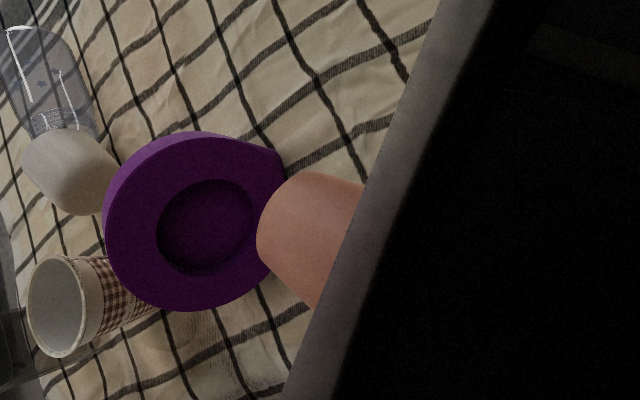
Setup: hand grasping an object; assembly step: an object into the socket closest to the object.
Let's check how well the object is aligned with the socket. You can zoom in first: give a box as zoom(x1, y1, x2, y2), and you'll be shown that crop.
zoom(40, 70, 340, 370)
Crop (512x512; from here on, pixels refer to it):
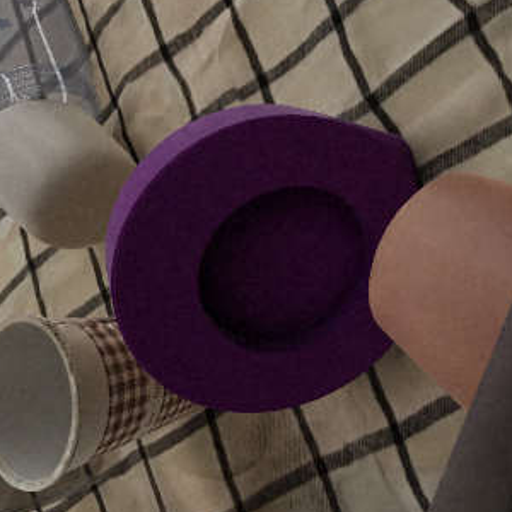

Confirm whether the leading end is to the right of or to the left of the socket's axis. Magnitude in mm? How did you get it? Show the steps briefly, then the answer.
Leading end at (437, 254), socket at (294, 272)
Gap along the axis ≈ 41.0 mm
Pushed straight in, it lands at (383, 219)
Its miss has a component of 93.6 px right
Scale that way ≈ 2.66 px/mm
Offset = 93.6 / 2.66 = 35.2 mm
Answer: 35.2 mm right

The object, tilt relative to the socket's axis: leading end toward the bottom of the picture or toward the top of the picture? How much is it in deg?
9 degrees up

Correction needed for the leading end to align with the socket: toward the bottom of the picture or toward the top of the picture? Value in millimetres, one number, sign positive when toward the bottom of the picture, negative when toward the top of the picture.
12.9

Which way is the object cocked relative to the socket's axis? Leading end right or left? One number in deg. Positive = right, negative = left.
-14

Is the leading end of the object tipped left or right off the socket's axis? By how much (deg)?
14 degrees left

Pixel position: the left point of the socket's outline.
(198, 294)

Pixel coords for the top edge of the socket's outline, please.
(284, 186)

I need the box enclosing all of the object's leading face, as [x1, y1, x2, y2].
[365, 170, 496, 334]

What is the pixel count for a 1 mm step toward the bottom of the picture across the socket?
2.6

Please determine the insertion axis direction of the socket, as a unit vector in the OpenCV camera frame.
[-0.55, -0.28, 0.79]

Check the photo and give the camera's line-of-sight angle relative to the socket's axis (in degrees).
27

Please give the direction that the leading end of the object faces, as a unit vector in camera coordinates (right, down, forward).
[-0.73, -0.37, 0.57]

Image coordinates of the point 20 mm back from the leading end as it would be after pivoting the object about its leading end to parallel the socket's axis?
(470, 276)

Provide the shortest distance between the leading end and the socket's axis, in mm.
37.4
